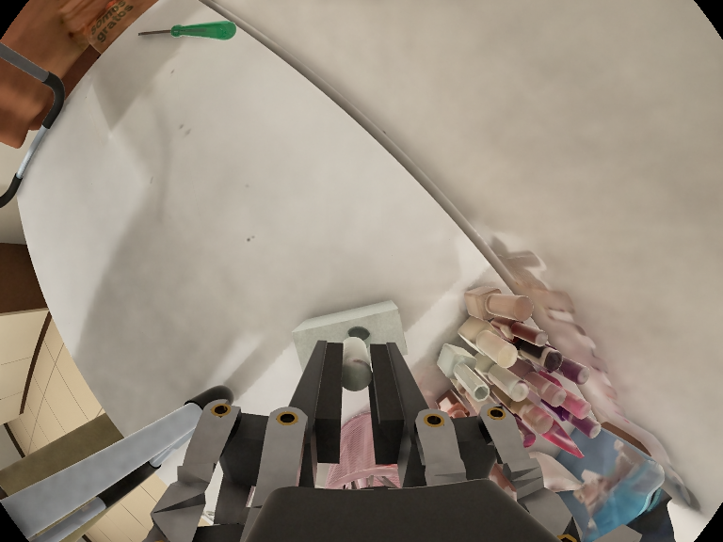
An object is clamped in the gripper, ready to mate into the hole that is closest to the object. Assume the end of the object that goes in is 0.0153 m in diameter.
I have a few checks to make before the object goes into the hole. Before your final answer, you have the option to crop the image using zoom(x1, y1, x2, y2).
zoom(300, 290, 400, 390)
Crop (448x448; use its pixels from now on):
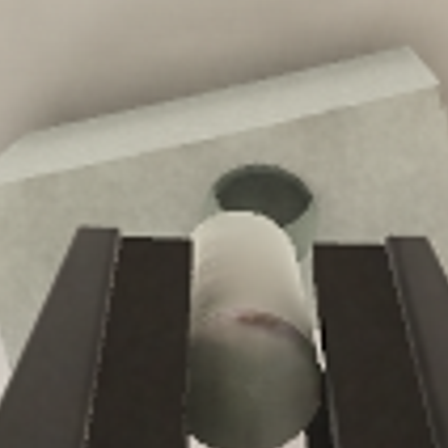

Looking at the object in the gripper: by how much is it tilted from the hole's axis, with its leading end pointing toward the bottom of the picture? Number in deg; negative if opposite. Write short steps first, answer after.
Leading end at [238, 264]
30 mm back along its center line: [247, 331]
If it were straight, that would be at [227, 337]
The difference has a component of 5.9 px toward the top of the picture
At about 8.75 px/mm, that's 5.9 / 8.75 = 0.7 mm
Its back end leans asin(0.7 / 30) = 1° that way, so its leading end points toward the bottom of the picture
=> 1

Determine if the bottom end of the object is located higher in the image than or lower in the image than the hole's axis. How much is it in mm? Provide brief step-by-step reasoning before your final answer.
Leading end at [238, 264], hole at [259, 220]
Gap along the axis ≈ 23.8 mm
Pushed straight in, it lands at [245, 222]
Its miss has a component of 1.4 px toward the bottom of the picture
Scale that way ≈ 6.59 px/mm
Offset = 1.4 / 6.59 = 0.2 mm
=> 0.2 mm lower

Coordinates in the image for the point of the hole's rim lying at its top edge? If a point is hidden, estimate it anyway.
[259, 162]

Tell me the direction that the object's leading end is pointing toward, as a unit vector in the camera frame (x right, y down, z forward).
[-0.06, 0.02, 1.00]

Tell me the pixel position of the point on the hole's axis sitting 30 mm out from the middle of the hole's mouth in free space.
[253, 276]

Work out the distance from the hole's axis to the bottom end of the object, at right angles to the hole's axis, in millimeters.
2.2

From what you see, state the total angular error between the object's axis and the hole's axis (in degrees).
4
